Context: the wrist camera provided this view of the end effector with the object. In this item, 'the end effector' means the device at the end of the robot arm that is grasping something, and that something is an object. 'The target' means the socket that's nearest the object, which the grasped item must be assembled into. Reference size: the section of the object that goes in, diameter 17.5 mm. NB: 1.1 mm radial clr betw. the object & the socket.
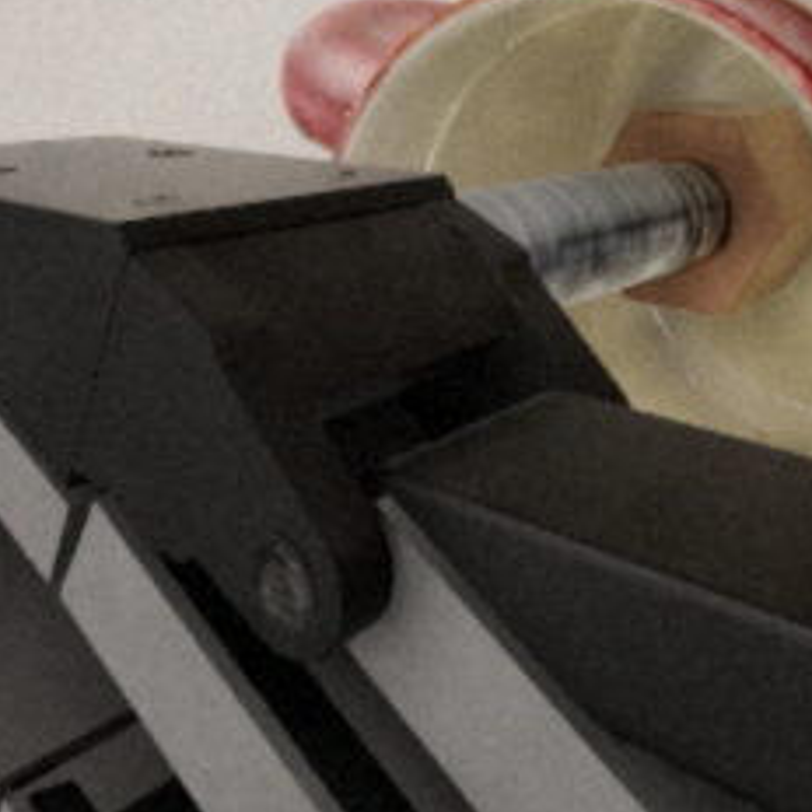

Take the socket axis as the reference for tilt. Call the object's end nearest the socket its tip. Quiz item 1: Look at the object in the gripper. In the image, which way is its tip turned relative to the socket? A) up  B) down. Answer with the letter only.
B
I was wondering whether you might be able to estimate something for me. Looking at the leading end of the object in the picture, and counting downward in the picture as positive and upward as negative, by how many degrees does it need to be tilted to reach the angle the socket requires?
-2°
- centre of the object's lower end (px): (685, 210)
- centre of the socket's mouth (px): (676, 213)
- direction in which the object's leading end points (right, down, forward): [0.64, -0.11, 0.76]
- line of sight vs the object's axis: 30°
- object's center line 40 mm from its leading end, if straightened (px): (550, 252)
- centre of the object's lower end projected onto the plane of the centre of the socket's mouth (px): (688, 209)
